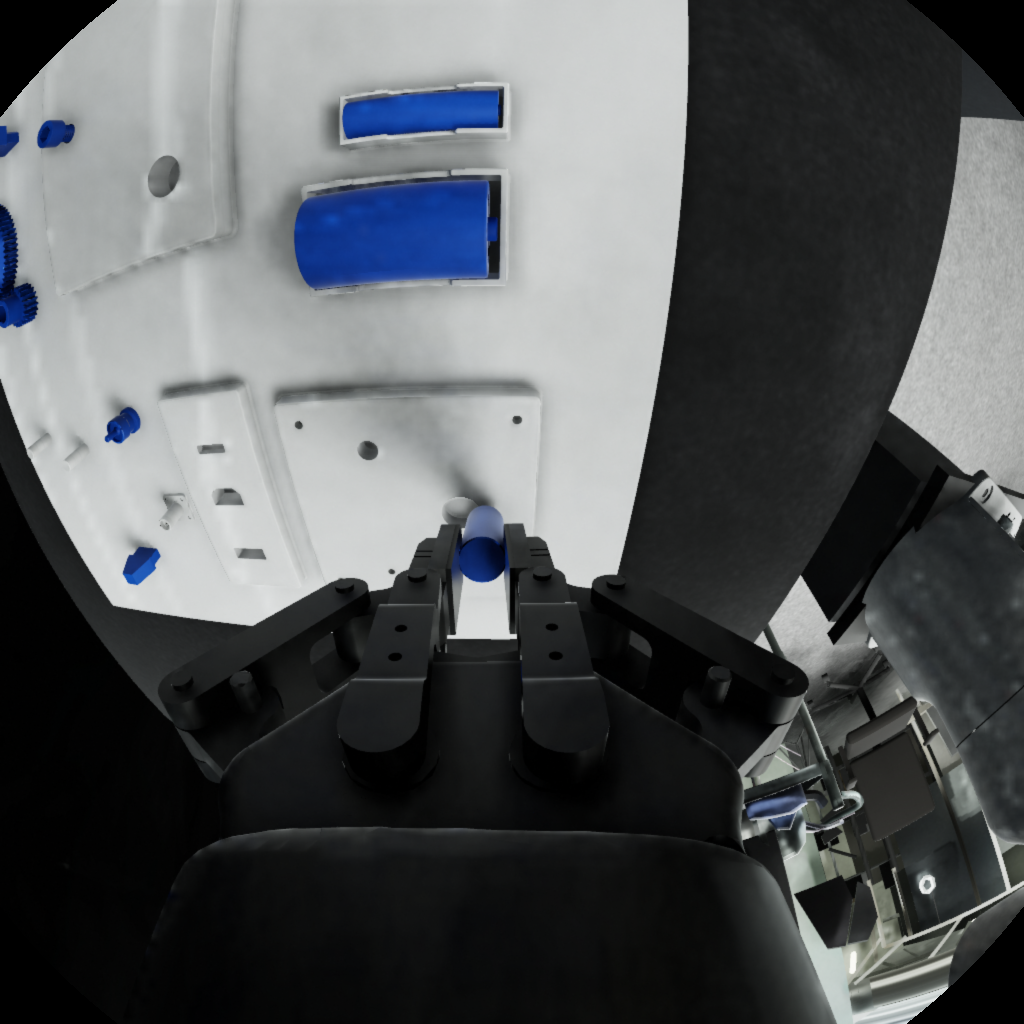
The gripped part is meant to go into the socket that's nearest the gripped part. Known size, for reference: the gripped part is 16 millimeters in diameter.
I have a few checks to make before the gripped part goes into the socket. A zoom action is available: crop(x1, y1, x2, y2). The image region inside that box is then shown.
crop(390, 420, 620, 650)
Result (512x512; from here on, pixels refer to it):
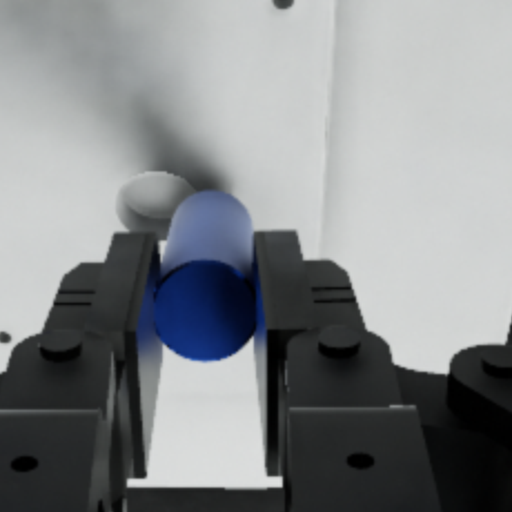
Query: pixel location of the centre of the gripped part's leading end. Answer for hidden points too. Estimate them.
(212, 230)
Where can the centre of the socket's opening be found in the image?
(157, 207)
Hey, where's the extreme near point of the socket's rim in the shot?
(159, 172)
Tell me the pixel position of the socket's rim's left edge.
(114, 203)
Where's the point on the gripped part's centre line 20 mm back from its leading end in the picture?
(209, 258)
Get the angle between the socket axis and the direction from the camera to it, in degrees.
37
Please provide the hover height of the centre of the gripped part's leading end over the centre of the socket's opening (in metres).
0.0065
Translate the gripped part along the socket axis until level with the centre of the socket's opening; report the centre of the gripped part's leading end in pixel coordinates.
(212, 209)
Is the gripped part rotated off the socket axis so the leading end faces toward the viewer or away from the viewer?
Away
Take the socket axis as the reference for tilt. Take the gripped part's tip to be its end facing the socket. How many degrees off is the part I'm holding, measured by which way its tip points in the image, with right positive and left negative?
2°
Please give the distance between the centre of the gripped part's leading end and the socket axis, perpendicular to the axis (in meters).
0.0110
